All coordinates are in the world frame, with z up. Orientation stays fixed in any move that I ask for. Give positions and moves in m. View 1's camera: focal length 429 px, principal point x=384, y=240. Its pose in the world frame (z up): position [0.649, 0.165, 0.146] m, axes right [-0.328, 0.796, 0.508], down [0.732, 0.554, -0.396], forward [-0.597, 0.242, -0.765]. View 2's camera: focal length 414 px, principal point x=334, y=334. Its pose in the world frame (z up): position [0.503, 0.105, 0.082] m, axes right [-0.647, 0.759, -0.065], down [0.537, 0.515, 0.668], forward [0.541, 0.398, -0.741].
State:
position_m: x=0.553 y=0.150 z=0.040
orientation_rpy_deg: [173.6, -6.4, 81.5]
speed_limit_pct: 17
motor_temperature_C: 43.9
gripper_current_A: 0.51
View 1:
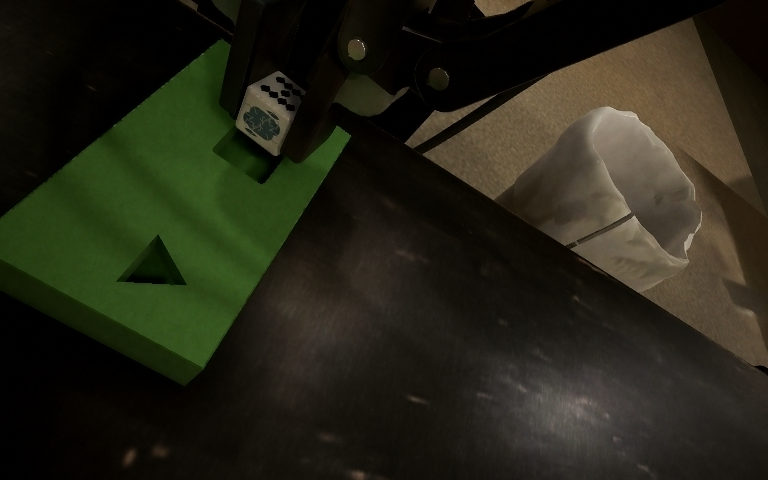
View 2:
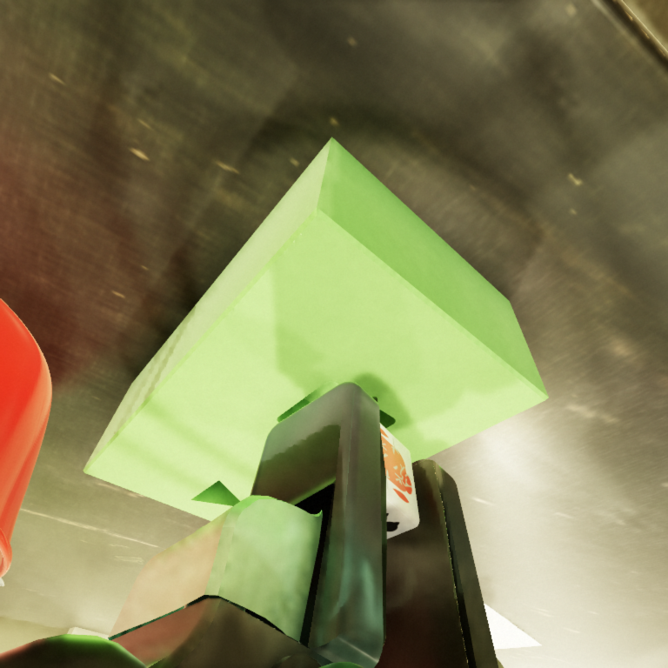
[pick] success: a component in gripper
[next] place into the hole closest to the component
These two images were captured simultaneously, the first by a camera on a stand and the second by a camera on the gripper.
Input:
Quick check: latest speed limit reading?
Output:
17%

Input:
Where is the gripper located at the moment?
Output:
x=0.553 y=0.150 z=0.040

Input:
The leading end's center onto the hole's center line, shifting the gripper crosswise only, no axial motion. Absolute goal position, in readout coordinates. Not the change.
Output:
x=0.557 y=0.149 z=0.040

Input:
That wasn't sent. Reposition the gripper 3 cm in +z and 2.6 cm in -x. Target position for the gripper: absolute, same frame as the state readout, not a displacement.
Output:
x=0.527 y=0.150 z=0.070
